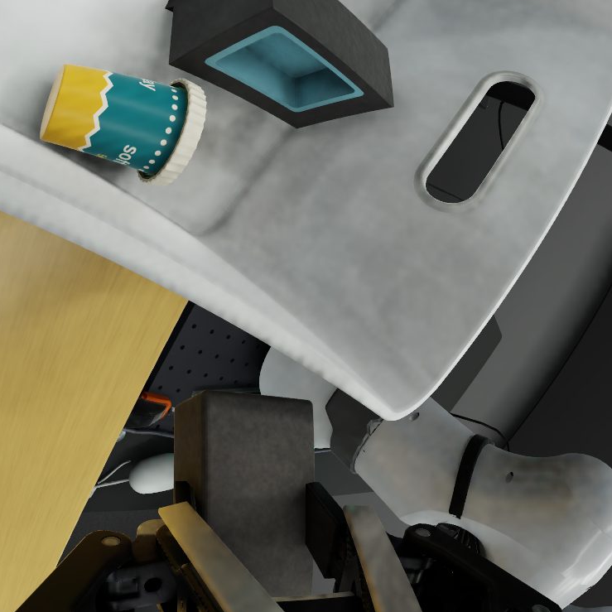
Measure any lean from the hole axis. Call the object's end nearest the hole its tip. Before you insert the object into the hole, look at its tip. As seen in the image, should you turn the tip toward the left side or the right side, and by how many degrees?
The right side, 8 degrees

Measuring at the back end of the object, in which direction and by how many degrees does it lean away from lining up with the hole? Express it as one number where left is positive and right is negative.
-8°

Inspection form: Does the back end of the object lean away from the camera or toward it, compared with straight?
The back end leans 21° toward the camera.

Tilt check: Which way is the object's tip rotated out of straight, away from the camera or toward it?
The tip is rotated 21° away from the camera.

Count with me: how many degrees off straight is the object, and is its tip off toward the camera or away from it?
21 degrees, away from the camera.

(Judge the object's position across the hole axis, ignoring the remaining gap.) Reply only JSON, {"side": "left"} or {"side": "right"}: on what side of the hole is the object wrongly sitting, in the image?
{"side": "left"}

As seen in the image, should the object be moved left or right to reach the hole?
Right

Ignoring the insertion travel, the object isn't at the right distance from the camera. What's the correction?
Bring it closer to the camera.

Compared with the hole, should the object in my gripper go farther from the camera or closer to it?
It should go closer to the camera.
